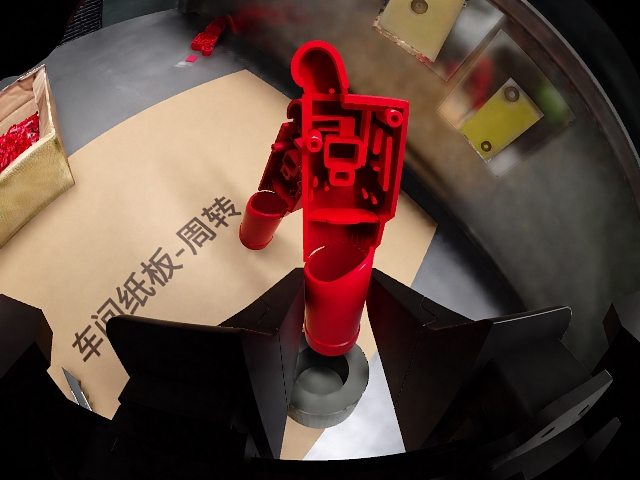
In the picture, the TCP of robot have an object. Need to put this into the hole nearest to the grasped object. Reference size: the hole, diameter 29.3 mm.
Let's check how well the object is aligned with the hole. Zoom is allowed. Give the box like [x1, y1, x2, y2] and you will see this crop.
[140, 150, 440, 450]
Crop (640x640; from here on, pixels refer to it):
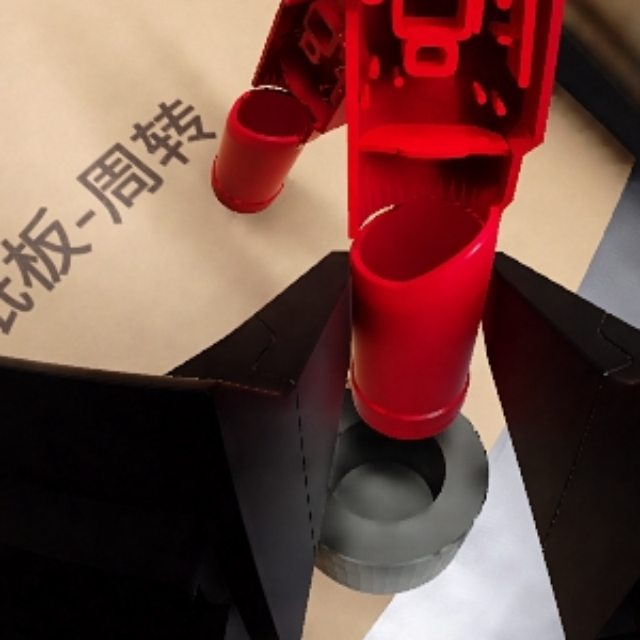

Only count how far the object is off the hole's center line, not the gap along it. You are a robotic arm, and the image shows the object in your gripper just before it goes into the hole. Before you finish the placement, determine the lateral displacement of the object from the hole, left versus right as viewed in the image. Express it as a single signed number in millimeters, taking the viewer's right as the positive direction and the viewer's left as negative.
+4 mm

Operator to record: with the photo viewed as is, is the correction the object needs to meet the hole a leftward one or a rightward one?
Leftward

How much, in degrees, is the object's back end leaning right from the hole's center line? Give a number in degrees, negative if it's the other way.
-1

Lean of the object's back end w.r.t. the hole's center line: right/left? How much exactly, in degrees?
1 degree left

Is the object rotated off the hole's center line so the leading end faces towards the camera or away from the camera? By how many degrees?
4 degrees towards

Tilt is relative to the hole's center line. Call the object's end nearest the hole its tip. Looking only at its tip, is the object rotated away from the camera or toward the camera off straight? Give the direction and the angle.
Toward the camera, 4°

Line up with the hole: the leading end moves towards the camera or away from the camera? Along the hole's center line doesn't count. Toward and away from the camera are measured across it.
Towards

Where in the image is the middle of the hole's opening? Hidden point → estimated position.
(385, 467)

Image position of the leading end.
(408, 394)

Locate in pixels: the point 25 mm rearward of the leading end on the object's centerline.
(414, 324)

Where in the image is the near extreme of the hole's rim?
(379, 522)

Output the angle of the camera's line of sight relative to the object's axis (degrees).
35

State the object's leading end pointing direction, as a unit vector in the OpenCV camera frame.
[-0.02, 0.83, 0.56]

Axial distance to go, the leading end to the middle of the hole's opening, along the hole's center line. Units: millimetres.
14 mm

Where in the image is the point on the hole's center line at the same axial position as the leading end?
(387, 442)

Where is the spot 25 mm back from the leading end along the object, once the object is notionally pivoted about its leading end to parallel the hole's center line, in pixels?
(415, 331)

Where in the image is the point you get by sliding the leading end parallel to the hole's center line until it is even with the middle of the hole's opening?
(404, 422)

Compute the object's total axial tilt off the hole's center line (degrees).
4
